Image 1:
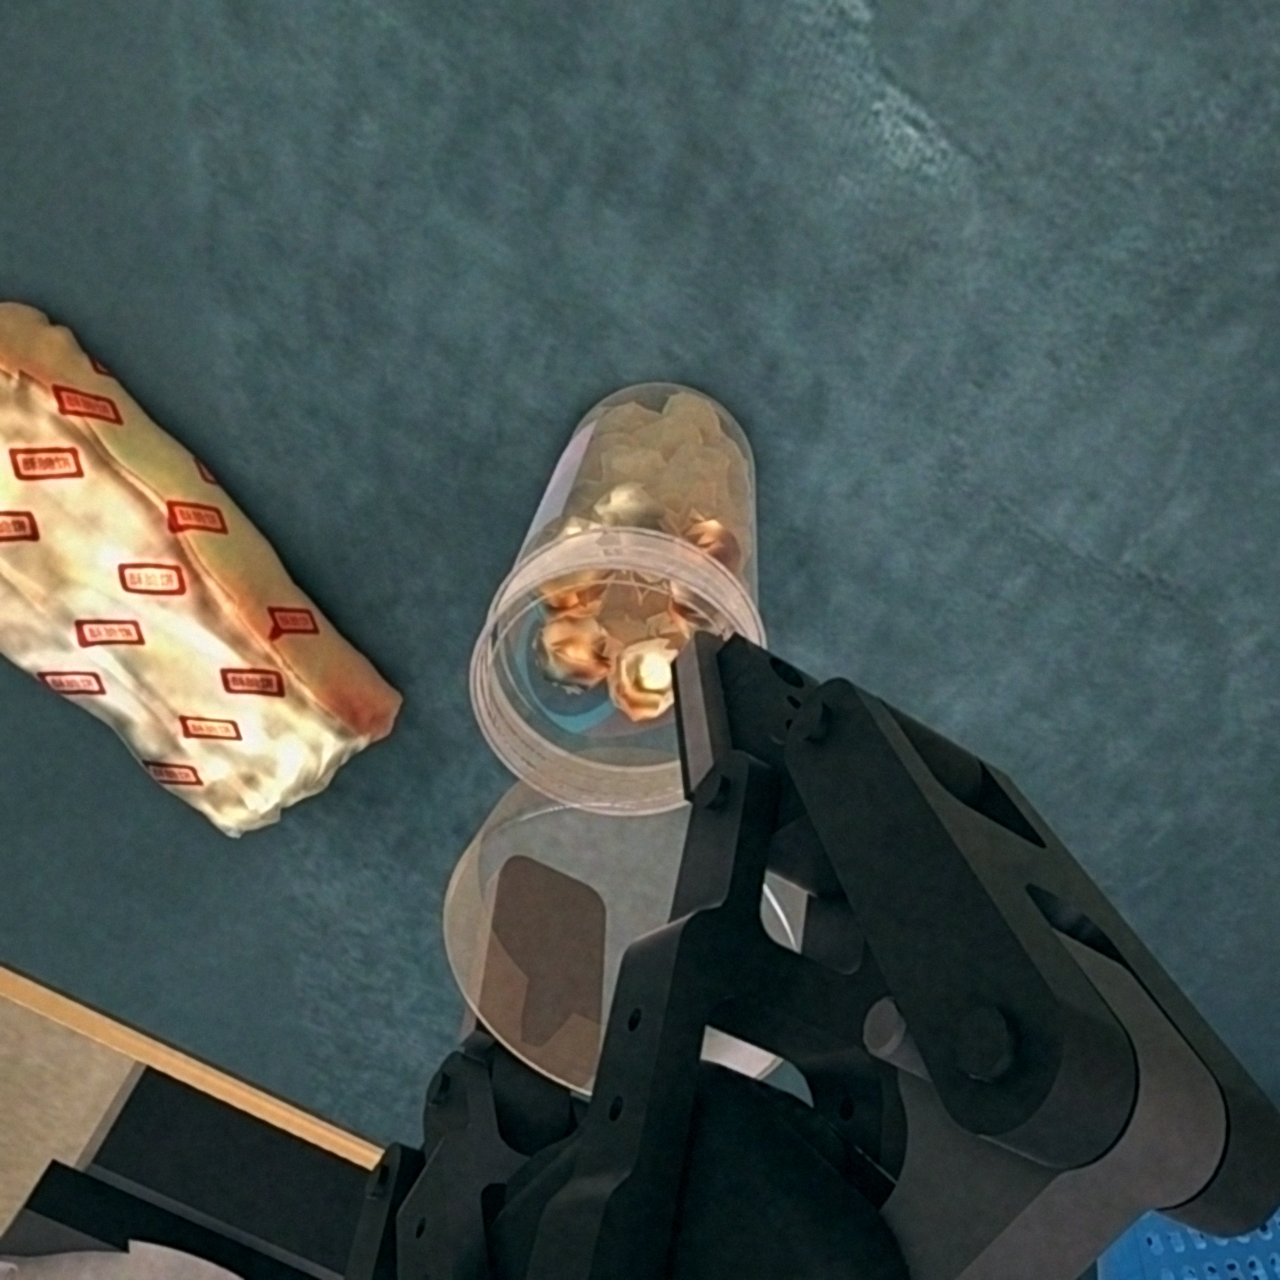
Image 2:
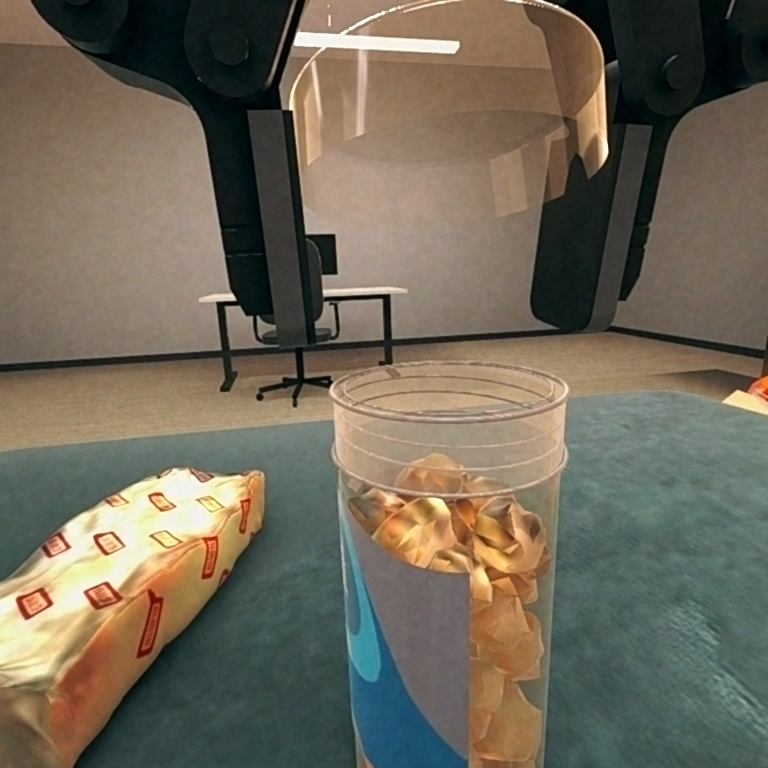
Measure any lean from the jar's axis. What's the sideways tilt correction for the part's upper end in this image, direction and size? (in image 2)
Right, 3°

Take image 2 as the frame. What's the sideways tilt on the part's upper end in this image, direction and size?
Left, 3°

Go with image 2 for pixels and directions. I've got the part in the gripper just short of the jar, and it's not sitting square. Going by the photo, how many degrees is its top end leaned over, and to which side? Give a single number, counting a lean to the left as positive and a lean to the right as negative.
3°

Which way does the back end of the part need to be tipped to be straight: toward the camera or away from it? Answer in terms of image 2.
The back end needs to be tipped toward the camera.

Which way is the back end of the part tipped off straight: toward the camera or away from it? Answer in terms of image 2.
The back end is tipped away from the camera.

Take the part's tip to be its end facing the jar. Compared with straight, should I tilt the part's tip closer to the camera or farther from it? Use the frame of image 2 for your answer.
Farther from the camera.

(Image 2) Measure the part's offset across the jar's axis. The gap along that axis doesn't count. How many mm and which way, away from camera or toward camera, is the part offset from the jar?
14 mm toward the camera.

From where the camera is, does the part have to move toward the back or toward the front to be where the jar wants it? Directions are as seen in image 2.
back
